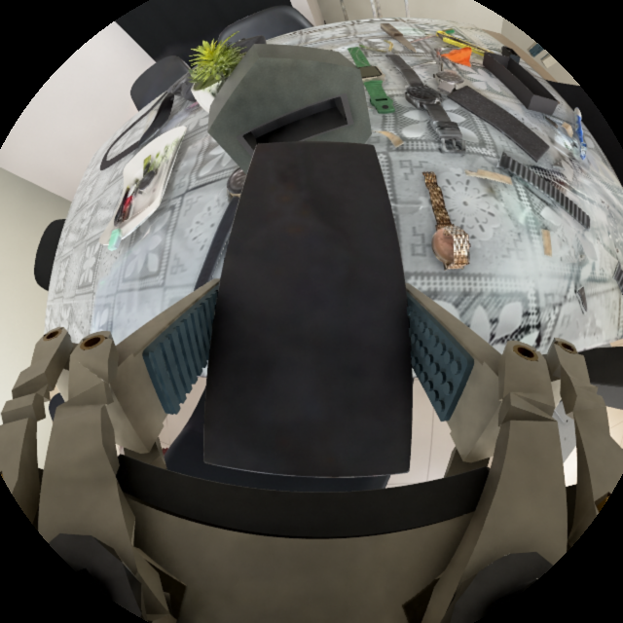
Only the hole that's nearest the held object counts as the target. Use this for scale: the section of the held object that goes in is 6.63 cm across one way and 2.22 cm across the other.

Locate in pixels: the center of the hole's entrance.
(296, 127)
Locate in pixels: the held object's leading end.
(315, 156)
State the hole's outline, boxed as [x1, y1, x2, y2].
[242, 96, 348, 158]
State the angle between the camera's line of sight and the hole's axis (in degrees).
35°
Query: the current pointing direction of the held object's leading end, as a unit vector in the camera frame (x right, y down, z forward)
[0.04, -0.95, 0.32]
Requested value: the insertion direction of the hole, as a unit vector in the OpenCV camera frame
[-0.23, -0.95, 0.21]
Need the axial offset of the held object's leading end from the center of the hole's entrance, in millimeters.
40 mm
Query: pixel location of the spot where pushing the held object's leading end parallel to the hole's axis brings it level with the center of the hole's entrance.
(300, 122)
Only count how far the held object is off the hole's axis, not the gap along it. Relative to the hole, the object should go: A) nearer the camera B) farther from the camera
B
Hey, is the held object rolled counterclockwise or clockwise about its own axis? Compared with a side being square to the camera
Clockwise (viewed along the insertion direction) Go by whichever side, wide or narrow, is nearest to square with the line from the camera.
counterclockwise
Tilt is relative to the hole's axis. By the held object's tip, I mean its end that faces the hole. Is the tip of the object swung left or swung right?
It's swung right.
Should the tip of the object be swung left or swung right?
It should be swung left.
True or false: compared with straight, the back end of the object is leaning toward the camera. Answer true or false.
true
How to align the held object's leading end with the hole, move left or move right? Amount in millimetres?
left, 4 mm
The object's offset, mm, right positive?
4 mm
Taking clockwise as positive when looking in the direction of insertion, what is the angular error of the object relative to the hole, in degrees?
17°
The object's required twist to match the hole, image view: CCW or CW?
CCW
